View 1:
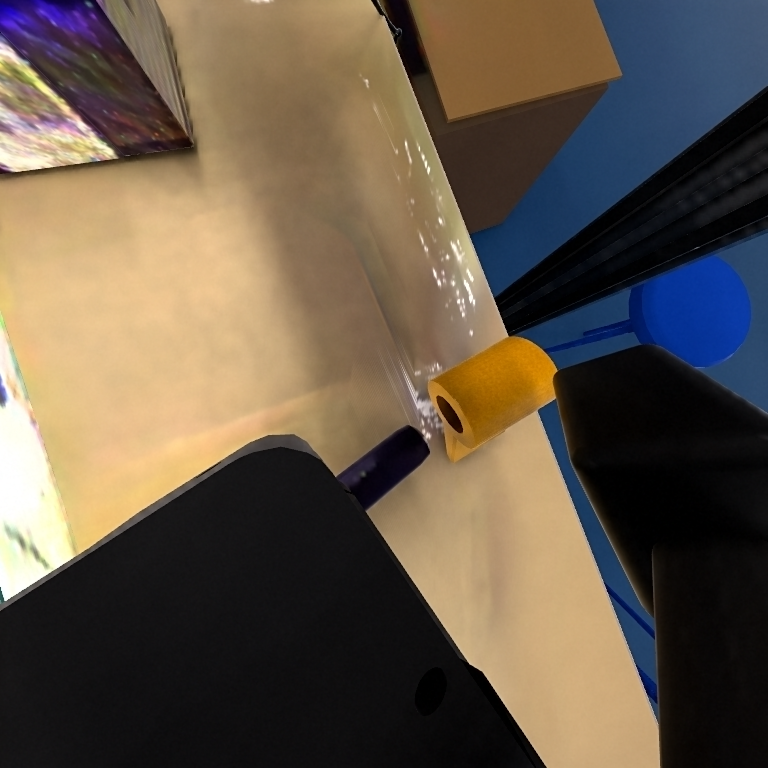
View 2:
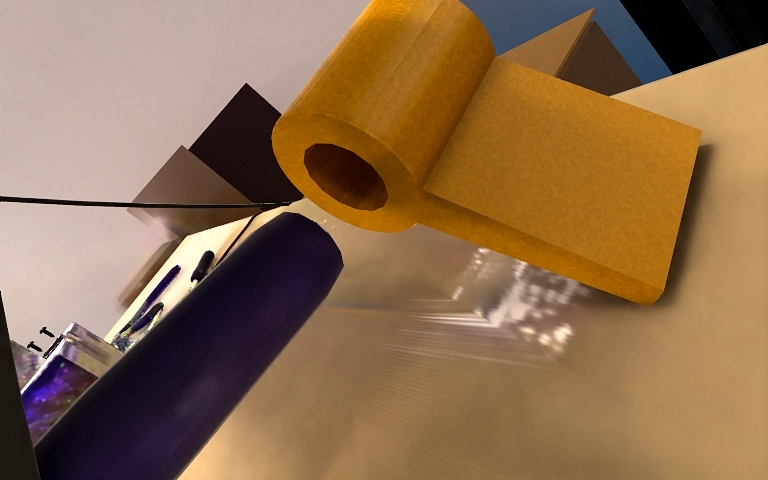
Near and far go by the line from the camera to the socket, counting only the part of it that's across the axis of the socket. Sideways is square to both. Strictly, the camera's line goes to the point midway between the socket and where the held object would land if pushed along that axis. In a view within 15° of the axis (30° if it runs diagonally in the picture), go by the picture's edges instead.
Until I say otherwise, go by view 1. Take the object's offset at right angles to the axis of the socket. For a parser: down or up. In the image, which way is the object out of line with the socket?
down
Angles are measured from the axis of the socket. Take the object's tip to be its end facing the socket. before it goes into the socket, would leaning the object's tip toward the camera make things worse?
no
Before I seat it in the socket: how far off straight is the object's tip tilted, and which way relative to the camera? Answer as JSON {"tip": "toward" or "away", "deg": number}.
{"tip": "away", "deg": 8}
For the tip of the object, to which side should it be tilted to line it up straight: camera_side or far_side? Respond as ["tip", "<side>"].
["tip", "camera_side"]
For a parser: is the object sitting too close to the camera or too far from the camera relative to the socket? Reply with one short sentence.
It is too far from the camera.
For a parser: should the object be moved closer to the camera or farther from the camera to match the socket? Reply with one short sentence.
It should be moved closer to the camera.
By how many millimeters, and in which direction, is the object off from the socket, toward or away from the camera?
1 mm away from the camera
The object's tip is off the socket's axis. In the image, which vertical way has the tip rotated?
Up
